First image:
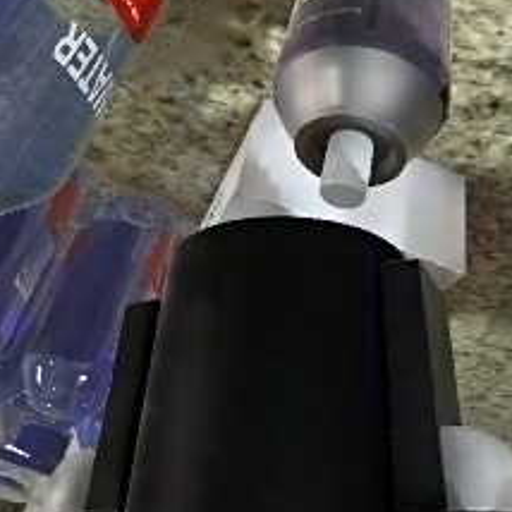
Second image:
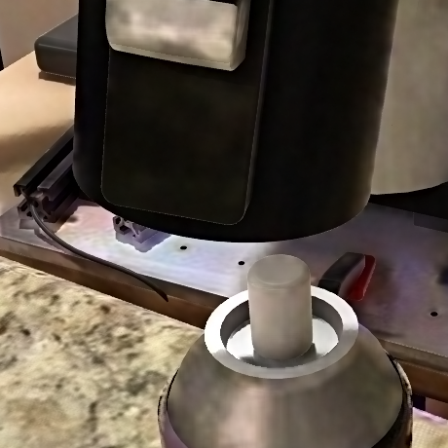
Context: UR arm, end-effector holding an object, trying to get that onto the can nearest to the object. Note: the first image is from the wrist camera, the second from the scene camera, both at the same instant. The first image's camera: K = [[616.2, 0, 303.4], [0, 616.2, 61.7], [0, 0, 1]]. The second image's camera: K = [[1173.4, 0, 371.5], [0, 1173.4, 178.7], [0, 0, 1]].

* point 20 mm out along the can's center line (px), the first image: [329, 271]
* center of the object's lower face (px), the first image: [288, 272]
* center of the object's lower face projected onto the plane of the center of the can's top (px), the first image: [309, 181]
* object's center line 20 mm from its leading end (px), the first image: [284, 372]
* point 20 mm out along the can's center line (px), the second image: [272, 178]
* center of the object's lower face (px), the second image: [224, 173]
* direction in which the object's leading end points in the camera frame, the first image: [0.02, -0.75, 0.67]
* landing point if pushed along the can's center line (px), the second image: [233, 285]
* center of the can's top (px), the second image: [278, 269]
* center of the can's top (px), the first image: [341, 197]
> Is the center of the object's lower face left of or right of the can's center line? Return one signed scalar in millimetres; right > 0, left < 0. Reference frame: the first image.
-8.7
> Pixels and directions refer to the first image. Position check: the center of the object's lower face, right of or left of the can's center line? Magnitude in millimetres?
8.7 mm left
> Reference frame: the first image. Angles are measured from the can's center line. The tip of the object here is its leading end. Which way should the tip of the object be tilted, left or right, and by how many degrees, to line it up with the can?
Right, 9.7 degrees
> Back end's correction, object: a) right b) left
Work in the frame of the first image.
b
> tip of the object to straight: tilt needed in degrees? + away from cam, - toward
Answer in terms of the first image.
+3.9°
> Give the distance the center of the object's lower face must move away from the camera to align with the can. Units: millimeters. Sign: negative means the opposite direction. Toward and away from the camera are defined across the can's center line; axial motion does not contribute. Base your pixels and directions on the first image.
3.8
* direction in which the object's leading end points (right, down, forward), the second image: [-0.14, 0.90, 0.41]
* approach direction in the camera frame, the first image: [0.19, -0.68, 0.71]
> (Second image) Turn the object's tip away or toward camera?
away
